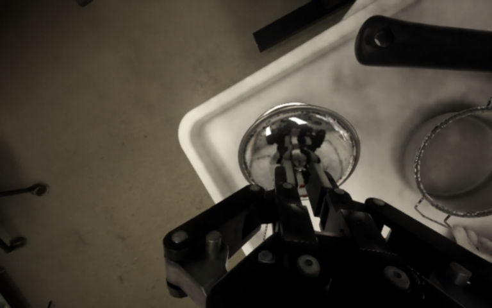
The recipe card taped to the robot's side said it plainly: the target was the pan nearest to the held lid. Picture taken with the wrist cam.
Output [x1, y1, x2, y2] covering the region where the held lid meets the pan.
[180, 30, 380, 230]
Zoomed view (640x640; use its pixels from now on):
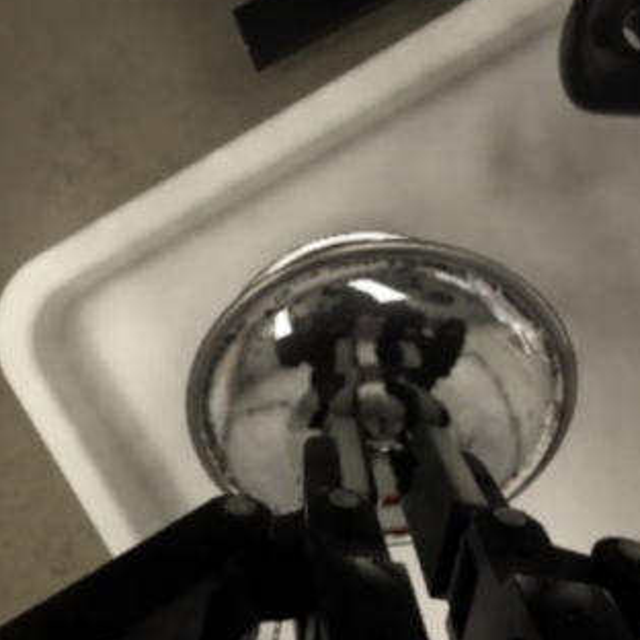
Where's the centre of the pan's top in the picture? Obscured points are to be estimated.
(361, 392)
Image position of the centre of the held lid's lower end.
(373, 413)
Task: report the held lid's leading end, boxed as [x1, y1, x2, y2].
[187, 236, 574, 543]
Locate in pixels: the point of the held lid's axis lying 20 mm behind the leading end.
(382, 466)
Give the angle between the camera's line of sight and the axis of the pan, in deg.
12°
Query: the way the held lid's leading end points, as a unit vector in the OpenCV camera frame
[0.08, -0.59, 0.80]
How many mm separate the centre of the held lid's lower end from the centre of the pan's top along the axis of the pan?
Unclear when looking along the axis: about 28 to 51 mm. A look from the side would settle it.
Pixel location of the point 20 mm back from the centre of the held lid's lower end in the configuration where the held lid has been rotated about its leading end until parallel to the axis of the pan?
(380, 434)
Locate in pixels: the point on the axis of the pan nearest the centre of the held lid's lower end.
(373, 426)
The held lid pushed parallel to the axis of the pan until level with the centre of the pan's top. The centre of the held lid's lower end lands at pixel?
(361, 382)
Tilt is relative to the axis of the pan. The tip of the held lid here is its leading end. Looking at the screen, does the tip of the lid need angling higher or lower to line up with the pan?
Lower
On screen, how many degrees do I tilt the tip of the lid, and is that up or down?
24°, down
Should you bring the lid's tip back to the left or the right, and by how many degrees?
The right, 3°
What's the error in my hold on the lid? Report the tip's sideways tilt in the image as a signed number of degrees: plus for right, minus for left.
-3°
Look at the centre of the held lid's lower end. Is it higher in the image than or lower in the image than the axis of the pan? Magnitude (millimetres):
higher, 3 mm
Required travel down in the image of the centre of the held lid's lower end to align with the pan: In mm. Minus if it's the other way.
3
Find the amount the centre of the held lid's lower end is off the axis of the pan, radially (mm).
3 mm
